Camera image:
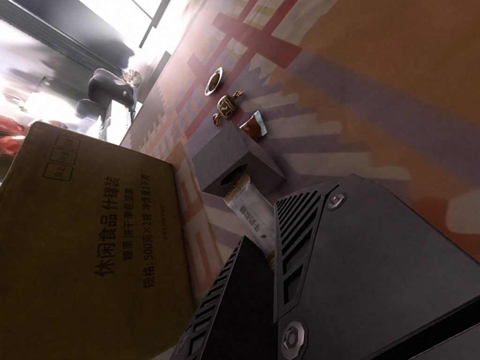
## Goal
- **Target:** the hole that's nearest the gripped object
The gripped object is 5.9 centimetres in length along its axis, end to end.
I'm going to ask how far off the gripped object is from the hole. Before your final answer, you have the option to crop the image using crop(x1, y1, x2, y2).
crop(180, 130, 340, 290)
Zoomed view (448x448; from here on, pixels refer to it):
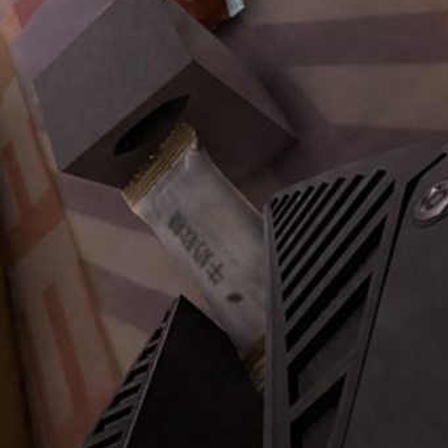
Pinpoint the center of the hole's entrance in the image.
[151, 126]
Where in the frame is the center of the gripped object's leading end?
[150, 156]
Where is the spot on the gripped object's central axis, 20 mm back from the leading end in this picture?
[197, 212]
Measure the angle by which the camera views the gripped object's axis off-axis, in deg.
56
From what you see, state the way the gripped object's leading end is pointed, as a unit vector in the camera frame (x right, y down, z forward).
[-0.55, -0.62, 0.56]
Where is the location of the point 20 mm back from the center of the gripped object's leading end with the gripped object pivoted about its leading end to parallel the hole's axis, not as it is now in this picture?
[180, 225]
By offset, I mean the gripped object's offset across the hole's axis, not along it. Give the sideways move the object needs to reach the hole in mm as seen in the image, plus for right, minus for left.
+3.0 mm
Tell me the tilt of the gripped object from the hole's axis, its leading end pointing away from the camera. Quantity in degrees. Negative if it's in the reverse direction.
4
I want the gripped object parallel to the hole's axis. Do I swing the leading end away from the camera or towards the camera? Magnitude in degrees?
4 degrees towards
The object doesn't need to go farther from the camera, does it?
No, it doesn't.
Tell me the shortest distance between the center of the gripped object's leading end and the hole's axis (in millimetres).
6.7
